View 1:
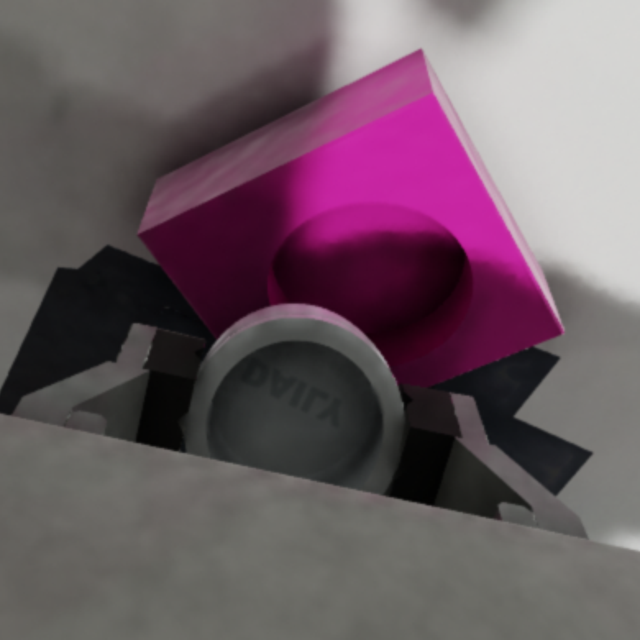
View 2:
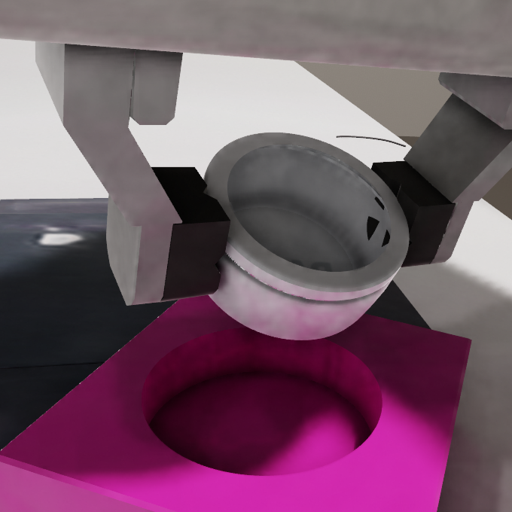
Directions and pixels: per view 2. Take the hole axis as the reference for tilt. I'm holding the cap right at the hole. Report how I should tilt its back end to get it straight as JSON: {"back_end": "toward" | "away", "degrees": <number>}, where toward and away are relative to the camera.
{"back_end": "away", "degrees": 23}
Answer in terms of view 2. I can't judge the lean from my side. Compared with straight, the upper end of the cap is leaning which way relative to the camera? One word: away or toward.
toward
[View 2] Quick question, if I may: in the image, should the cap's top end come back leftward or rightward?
It should come back 14° leftward.
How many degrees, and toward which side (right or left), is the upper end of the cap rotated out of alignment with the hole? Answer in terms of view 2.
14° to the right
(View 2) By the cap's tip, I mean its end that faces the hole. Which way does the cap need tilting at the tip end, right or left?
Right
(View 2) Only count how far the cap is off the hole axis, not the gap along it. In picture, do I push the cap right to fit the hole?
No
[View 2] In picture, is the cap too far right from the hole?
Yes
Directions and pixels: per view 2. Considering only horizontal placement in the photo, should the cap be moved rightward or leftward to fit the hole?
It should be moved leftward.
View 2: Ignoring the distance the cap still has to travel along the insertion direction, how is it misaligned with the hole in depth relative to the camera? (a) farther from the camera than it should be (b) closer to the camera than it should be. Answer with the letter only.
a
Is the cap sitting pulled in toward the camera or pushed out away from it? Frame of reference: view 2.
Pushed out away from the camera, 23 mm.
